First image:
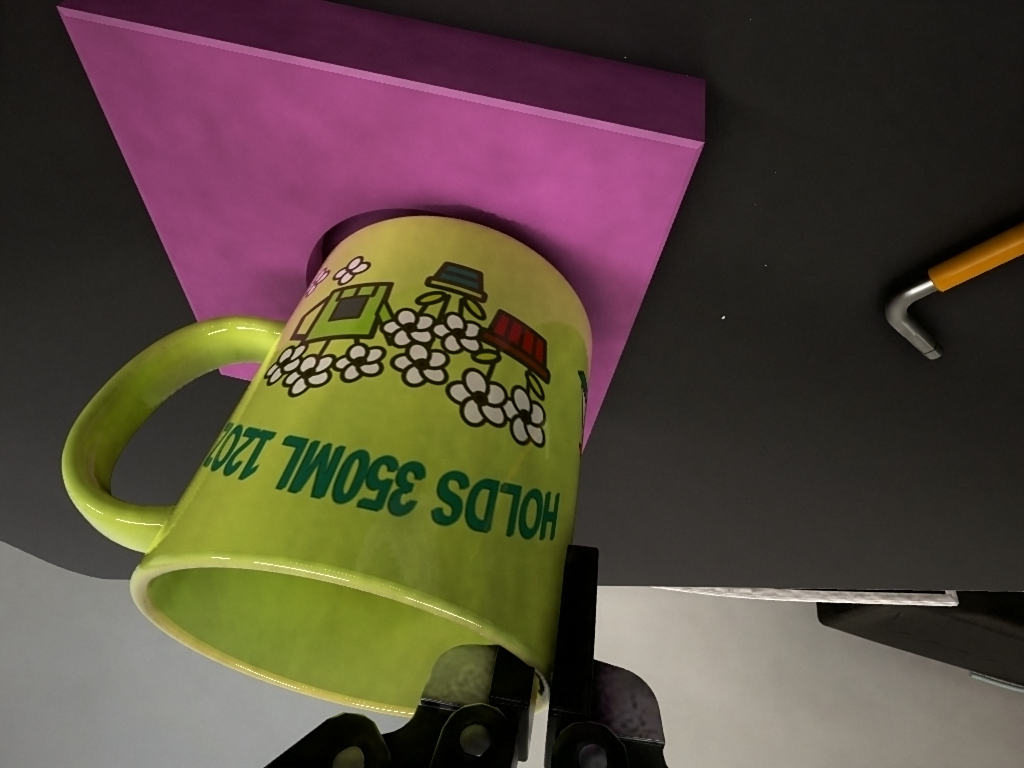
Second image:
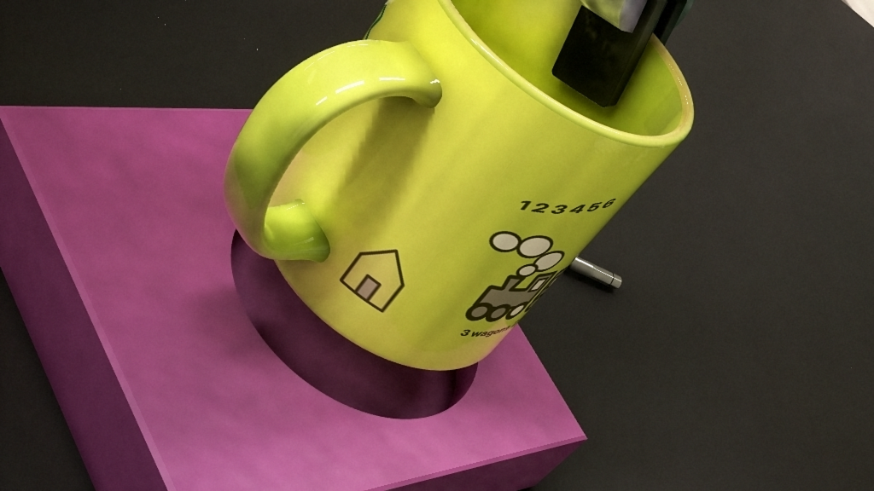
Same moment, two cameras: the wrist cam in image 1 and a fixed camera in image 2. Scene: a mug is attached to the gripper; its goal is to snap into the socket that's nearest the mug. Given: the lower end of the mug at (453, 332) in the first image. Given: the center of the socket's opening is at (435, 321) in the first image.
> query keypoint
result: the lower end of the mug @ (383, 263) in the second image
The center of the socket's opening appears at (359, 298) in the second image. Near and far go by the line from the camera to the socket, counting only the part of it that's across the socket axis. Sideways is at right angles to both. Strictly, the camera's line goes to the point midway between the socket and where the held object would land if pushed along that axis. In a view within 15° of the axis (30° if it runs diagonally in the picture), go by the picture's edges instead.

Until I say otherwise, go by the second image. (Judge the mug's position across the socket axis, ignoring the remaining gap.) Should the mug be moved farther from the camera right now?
No
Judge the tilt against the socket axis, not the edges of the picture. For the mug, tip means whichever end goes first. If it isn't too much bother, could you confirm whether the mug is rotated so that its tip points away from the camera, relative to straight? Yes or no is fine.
No
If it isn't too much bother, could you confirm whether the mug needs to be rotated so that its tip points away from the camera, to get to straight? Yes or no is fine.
Yes
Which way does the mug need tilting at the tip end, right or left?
Left
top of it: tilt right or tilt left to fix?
right
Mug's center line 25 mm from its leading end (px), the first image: (433, 394)
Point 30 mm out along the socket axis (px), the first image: (407, 395)
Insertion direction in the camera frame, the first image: [0.20, -0.77, 0.60]
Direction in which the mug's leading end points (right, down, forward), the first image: [0.17, -0.74, 0.65]
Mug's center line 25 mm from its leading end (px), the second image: (426, 207)
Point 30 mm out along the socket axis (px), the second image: (411, 236)
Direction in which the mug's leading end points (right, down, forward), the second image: [-0.52, 0.66, 0.54]
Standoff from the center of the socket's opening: 8 mm
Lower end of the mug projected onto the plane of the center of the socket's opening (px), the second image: (369, 279)
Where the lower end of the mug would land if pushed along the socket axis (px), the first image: (460, 313)
